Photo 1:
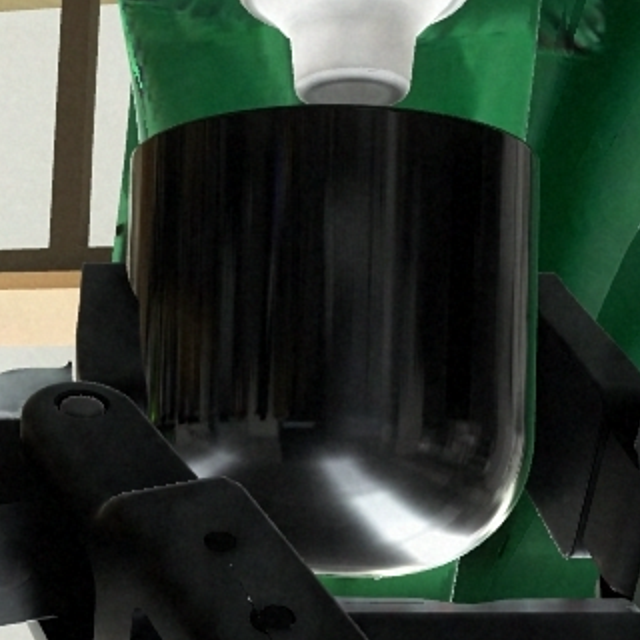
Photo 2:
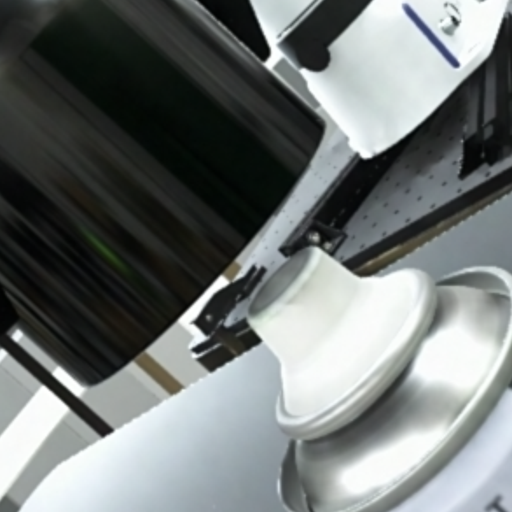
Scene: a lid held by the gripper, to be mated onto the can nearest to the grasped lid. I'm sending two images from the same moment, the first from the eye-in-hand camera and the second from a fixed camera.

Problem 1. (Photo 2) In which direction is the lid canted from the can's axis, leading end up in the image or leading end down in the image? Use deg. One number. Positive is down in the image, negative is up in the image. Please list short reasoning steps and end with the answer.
Leading end at [202, 250]
30 mm back along its center line: [53, 113]
If it were straight, that would be at [54, 112]
The difference has a component of 1.5 px down in the image
At about 6.8 px/mm, that's 1.5 / 6.8 = 0.2 mm
Its rear end leans asin(0.2 / 30) = 0° that way
So: 0
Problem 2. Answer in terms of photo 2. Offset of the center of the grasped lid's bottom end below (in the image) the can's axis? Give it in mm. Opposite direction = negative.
4.4
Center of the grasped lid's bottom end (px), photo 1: [330, 169]
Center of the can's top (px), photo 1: [351, 96]
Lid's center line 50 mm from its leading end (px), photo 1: [320, 550]
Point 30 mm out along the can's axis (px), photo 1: [348, 311]
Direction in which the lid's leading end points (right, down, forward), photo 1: [0.05, -0.99, 0.15]
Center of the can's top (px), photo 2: [278, 281]
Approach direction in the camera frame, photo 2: [0.72, 0.68, 0.11]
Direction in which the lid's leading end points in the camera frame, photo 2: [0.73, 0.68, 0.11]
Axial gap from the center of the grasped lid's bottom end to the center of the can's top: 11.6 mm
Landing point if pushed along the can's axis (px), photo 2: [257, 301]
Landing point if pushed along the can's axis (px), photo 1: [331, 86]
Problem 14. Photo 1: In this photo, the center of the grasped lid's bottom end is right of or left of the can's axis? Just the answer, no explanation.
Left
